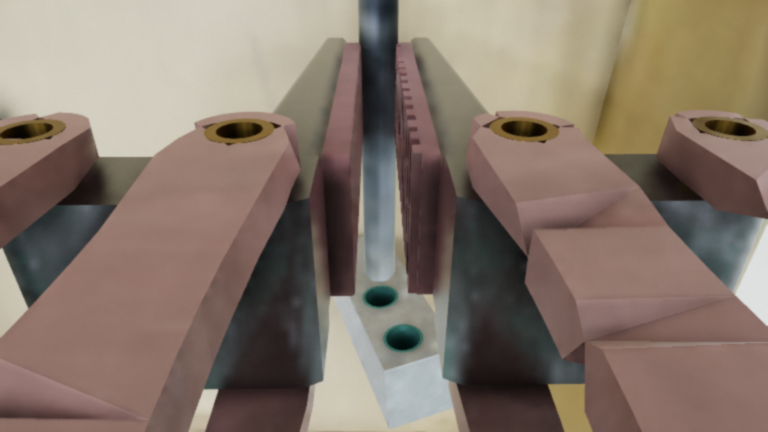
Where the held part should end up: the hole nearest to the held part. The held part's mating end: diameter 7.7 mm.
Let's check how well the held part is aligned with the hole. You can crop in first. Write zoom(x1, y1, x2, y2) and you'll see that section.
zoom(300, 180, 500, 380)
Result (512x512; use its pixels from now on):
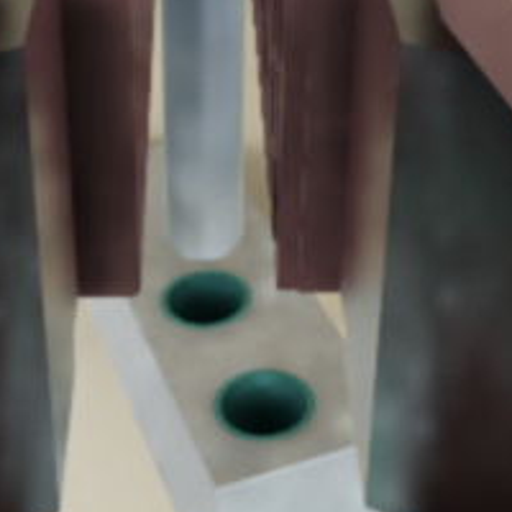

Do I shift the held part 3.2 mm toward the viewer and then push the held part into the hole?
Not yet. That move goes the wrong way. Swing the held part's rear end 3° to the left and 5° away from the viewer, pivoting on its leading end. Shift the held part 3.2 mm away from the viewer. Then slide it straight in.
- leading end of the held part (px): [204, 240]
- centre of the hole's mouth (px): [205, 298]
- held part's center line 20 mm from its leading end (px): [203, 78]
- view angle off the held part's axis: 49°
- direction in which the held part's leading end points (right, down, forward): [0.00, 0.82, 0.57]
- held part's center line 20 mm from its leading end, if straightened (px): [189, 70]
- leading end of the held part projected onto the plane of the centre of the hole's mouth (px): [210, 317]
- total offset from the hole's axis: 3.2 mm
